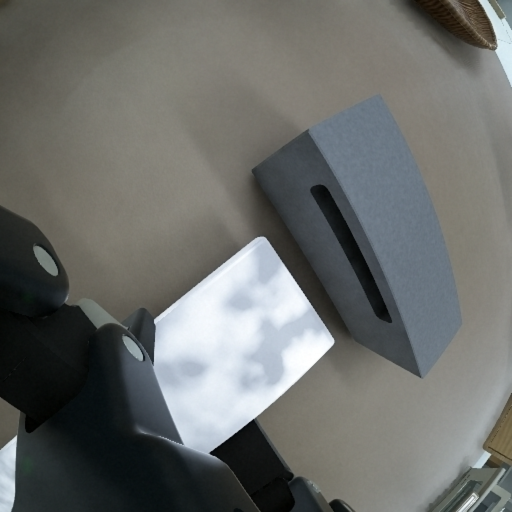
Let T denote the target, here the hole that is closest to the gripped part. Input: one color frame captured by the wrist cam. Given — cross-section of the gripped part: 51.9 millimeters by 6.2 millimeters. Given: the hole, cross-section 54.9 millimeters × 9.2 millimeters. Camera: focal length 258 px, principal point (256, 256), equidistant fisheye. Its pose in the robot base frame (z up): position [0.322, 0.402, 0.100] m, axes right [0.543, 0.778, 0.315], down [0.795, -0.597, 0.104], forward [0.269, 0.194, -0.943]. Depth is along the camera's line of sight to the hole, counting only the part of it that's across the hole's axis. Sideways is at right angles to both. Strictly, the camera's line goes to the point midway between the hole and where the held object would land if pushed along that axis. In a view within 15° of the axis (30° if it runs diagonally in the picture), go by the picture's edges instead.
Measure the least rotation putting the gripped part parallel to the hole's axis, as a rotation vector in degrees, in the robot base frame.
[6, 0, 0]
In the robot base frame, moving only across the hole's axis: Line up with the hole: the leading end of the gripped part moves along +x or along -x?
-x
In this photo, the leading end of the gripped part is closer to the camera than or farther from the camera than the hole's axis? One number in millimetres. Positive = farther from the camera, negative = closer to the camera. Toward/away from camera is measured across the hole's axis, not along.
17.3
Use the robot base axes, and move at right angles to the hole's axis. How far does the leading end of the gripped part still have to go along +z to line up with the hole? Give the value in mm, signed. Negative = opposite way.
17.2
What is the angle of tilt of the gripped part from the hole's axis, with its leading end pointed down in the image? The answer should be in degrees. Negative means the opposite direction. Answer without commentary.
-3
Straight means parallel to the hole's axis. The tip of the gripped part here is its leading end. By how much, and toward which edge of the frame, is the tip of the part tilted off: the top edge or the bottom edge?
3° toward the top edge
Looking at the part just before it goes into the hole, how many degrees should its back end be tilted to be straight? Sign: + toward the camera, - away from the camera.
-5°
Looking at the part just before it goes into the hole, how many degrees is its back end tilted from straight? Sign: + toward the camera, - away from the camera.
+5°
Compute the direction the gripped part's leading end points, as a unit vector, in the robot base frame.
[0.00, 1.00, -0.10]
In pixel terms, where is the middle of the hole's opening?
(357, 261)
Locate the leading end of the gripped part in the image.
(301, 293)
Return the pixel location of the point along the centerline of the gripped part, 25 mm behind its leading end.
(249, 340)
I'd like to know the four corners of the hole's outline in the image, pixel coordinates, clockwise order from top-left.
(307, 187), (324, 182), (393, 324), (376, 317)
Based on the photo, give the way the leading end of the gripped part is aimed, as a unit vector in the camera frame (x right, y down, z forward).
[0.74, -0.61, 0.28]
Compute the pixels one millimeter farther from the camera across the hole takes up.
1.5
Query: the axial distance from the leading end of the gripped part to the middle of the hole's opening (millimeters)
16.1
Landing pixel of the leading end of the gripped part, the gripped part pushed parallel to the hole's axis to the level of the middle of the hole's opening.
(332, 266)
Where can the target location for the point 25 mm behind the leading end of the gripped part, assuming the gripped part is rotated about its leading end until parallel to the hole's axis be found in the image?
(247, 337)
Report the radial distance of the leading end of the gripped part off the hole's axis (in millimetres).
17.9
